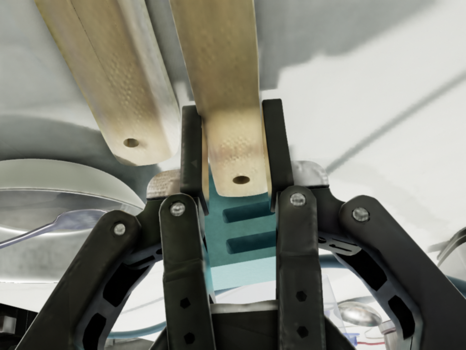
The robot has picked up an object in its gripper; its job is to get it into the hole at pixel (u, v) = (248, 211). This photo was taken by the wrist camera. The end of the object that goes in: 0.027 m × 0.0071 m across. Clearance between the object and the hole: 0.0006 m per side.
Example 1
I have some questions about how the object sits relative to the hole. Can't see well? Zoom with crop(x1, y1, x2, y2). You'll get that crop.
crop(120, 40, 340, 260)
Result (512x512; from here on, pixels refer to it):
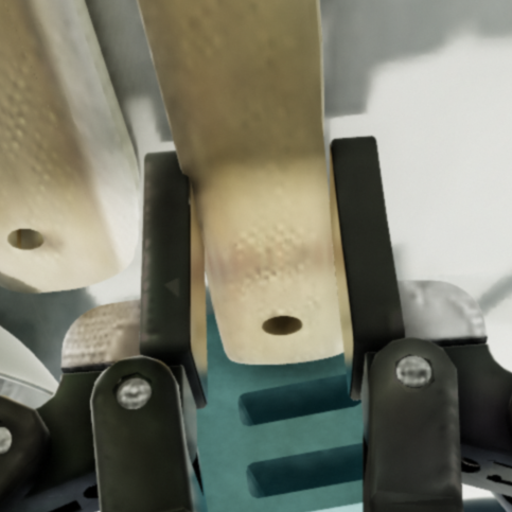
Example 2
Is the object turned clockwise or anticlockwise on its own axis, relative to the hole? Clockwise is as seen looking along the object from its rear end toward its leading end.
Clockwise
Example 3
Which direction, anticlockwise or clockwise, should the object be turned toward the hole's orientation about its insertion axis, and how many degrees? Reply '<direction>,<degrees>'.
anticlockwise,4
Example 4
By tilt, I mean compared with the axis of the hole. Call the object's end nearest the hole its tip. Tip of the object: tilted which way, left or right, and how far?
5° to the left
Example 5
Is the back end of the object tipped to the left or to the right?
right
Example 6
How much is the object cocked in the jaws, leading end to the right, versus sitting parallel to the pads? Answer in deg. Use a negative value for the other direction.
2
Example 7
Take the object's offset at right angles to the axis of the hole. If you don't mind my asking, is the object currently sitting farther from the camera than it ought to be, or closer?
farther
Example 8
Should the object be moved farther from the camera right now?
No
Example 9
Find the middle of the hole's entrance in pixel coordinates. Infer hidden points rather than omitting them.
(300, 399)
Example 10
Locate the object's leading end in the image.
(289, 352)
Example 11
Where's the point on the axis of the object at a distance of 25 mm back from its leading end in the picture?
(280, 295)
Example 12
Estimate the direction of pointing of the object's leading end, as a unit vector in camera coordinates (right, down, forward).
[0.09, 0.48, 0.87]
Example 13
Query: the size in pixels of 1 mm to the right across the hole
4.5
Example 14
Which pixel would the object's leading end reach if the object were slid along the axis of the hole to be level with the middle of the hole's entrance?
(294, 367)
